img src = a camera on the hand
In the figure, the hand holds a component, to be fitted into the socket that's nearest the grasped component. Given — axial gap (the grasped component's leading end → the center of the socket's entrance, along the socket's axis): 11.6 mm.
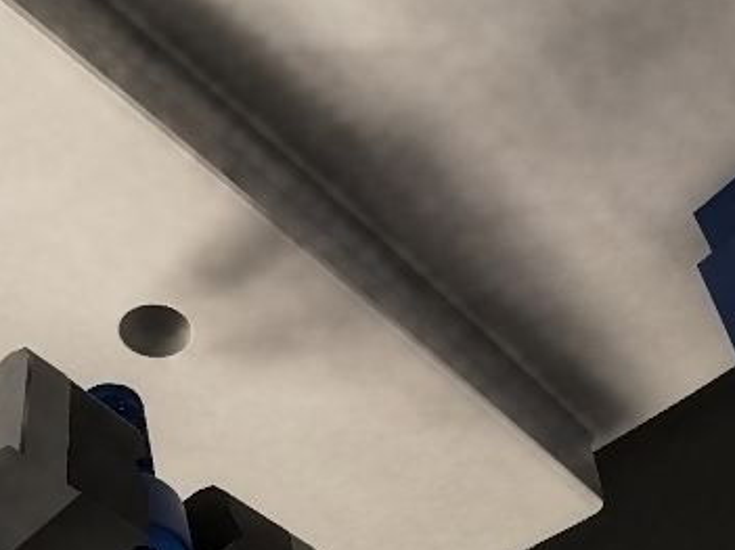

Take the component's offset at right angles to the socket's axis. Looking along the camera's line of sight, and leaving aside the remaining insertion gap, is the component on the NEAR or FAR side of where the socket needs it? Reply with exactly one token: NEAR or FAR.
FAR

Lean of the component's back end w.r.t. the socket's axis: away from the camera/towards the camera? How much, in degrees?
16° towards

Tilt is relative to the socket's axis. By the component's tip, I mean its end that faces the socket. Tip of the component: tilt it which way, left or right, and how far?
9° to the right

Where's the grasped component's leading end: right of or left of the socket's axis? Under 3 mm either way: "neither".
Left

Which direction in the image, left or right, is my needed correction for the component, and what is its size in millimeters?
Right, 4.2 mm

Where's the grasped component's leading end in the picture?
[109, 408]

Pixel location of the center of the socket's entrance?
[155, 332]

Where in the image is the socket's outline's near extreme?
[159, 305]

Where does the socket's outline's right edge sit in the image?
[191, 336]

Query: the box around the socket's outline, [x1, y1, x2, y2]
[119, 305, 191, 357]

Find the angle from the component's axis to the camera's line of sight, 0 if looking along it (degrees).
34

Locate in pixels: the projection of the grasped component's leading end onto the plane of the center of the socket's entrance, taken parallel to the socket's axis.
[120, 340]

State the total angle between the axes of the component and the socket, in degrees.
18
